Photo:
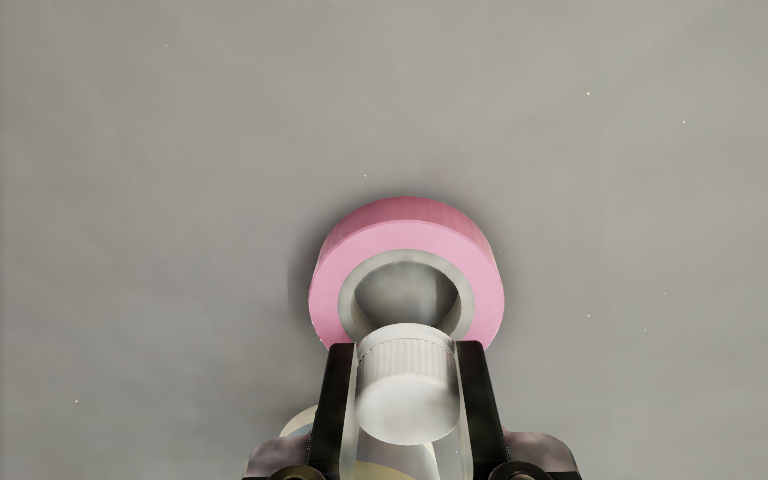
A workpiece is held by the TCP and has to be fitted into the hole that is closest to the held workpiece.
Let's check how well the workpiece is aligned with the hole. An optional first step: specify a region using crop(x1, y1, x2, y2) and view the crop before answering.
crop(290, 210, 550, 470)
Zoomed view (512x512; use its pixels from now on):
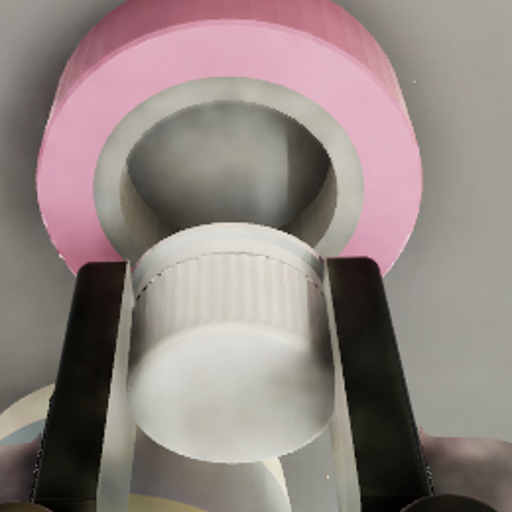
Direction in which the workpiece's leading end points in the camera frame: [0.02, -0.57, 0.82]
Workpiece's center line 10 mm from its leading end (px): x=231, y=358
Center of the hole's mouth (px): x=228, y=195

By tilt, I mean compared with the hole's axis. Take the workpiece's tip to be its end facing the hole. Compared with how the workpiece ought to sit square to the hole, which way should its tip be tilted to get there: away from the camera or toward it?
Away from the camera

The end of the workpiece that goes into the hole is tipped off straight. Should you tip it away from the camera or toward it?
away

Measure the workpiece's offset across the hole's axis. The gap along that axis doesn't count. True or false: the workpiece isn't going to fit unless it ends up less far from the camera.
True
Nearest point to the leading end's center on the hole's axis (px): x=228, y=240
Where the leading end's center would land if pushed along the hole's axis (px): x=230, y=250
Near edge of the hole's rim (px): x=227, y=100
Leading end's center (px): x=230, y=297
